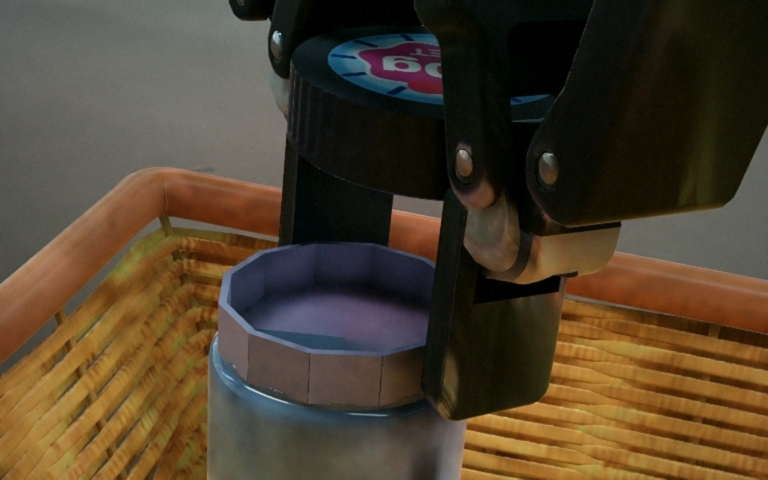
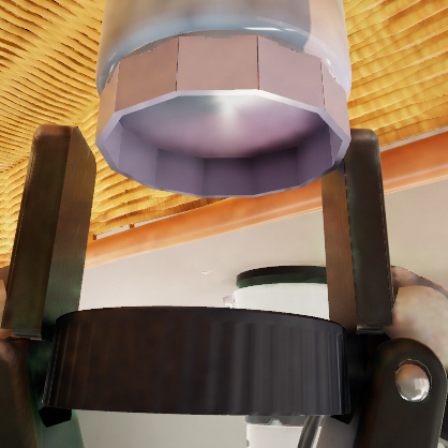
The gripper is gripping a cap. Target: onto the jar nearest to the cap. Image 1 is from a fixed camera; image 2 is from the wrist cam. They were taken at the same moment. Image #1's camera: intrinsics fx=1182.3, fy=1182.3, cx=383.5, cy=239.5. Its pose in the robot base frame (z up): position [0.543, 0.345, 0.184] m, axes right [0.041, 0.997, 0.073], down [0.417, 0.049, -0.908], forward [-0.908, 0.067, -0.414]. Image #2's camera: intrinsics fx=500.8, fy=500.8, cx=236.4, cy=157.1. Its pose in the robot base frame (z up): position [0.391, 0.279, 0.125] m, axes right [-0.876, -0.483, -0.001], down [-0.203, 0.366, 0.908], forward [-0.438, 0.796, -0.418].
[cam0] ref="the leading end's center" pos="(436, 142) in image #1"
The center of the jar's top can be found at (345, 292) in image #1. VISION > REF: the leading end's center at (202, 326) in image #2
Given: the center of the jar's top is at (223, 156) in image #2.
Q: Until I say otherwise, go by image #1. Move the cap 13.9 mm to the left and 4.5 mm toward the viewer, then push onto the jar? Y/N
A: Yes. It's already straight, so go ahead.
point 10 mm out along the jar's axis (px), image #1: (348, 241)
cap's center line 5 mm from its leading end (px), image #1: (439, 115)
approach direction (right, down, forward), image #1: [-0.07, 0.91, 0.41]
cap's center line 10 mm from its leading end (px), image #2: (199, 385)
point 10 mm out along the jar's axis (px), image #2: (223, 208)
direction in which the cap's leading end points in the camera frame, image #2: [0.02, -0.91, 0.42]
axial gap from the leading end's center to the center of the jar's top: 28.2 mm
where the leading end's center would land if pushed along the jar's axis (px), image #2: (206, 184)
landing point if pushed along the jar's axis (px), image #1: (422, 287)
